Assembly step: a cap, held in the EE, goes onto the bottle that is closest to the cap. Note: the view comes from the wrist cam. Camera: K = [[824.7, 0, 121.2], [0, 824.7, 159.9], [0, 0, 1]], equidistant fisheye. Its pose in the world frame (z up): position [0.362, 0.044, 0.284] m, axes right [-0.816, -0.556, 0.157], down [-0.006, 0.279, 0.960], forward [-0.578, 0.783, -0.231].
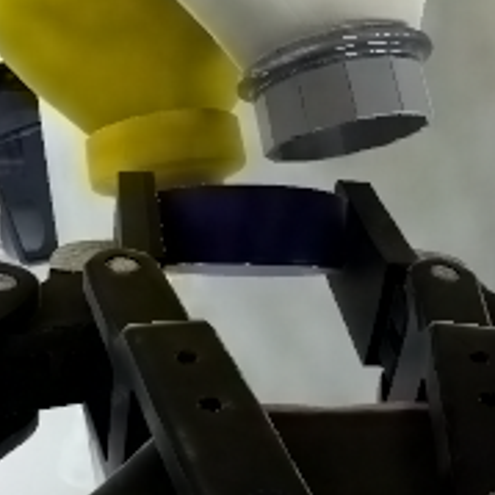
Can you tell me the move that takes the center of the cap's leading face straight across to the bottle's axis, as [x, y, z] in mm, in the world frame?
[-10.9, -20.6, 0.0]
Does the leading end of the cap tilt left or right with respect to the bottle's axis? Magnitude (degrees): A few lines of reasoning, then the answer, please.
Leading end at (246, 200)
10 mm back along its center line: (245, 250)
If it were straight, that would be at (255, 249)
The difference has a component of 10.0 px left
At about 5.0 px/mm, that's 10.0 / 5.0 = 2.0 mm
Its tail end leans asin(2.0 / 10) = 12° that way, so its leading end points right
Answer: right, 12°
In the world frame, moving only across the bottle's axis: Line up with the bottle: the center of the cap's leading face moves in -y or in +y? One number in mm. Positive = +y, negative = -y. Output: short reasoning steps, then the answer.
Move right ≈ 22.7 mm, along [-0.66, -0.75, 0.00]
Move away from the camera ≈ -5.5 mm, along [-0.75, 0.66, 0.00]
y: 22.7 × -0.75 + -5.5 × 0.66 = -20.7 mm
Answer: -20.7
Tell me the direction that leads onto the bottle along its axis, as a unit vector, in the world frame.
[0.00, 0.00, -1.00]
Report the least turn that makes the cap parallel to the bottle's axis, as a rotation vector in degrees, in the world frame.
[8, -8, 0]
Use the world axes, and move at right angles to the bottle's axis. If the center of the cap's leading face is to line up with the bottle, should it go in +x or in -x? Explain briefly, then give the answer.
Move right ≈ 22.7 mm, along [-0.66, -0.75, 0.00]
Move away from the camera ≈ -5.5 mm, along [-0.75, 0.66, 0.00]
x: 22.7 × -0.66 + -5.5 × -0.75 = -10.9 mm
Answer: -x
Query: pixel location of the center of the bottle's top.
(350, 139)
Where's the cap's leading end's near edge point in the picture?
(235, 183)
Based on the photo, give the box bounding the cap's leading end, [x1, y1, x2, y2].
[147, 183, 345, 213]
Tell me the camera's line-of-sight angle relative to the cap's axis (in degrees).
81°
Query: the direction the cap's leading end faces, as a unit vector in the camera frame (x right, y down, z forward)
[0.04, -0.98, 0.19]
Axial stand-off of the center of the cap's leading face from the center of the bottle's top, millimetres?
6.6 mm
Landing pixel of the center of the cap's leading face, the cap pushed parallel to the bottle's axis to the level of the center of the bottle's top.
(240, 168)
